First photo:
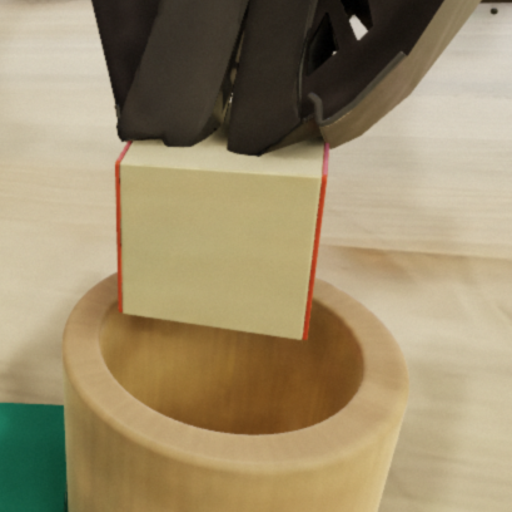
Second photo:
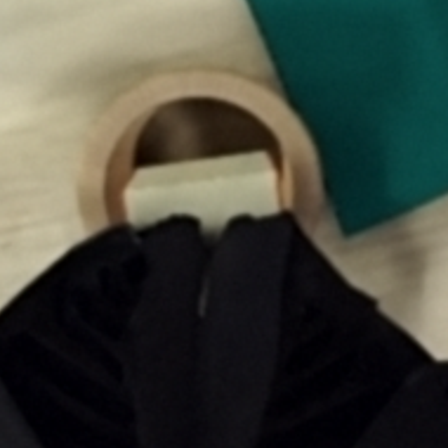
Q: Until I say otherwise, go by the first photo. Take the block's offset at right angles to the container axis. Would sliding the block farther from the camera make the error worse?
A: Yes
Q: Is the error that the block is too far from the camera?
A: Yes
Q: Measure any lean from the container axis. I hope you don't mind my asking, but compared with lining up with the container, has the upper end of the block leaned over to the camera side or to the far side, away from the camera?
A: Far side
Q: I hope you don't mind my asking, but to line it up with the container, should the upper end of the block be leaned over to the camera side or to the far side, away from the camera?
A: Camera side
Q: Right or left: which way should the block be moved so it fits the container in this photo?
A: right
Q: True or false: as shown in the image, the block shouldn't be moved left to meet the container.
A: True
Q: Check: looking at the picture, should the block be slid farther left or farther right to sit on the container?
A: Farther right
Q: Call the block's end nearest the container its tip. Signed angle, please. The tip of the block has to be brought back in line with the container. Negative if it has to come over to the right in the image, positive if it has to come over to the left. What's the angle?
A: 1.8°
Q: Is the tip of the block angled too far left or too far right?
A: Too far right
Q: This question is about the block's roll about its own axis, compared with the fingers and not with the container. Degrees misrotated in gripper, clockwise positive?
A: -9.7°
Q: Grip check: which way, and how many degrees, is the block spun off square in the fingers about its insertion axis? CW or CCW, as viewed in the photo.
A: CCW 9.7°
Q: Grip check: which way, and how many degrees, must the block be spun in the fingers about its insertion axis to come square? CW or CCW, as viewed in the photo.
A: CW 9.7°
